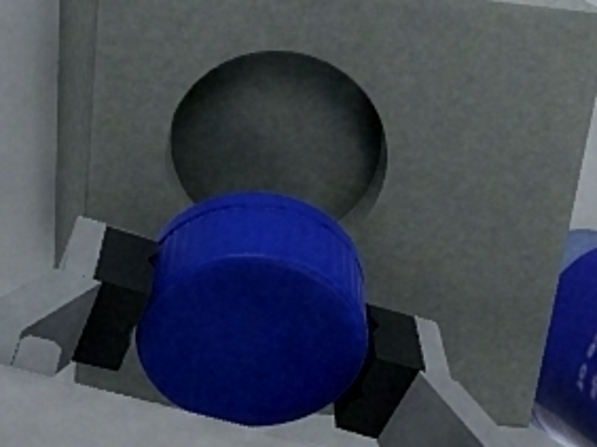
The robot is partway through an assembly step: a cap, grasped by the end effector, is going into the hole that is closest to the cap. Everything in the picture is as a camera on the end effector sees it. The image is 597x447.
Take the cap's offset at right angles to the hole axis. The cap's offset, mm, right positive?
-4 mm
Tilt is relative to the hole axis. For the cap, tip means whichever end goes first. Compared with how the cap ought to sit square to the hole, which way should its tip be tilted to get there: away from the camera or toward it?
Away from the camera
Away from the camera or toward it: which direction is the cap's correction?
Toward the camera.
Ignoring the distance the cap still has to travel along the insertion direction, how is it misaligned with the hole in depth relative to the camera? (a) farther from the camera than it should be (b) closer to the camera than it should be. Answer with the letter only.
a
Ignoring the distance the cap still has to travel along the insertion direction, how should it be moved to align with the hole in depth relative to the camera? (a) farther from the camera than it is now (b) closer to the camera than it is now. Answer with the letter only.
b
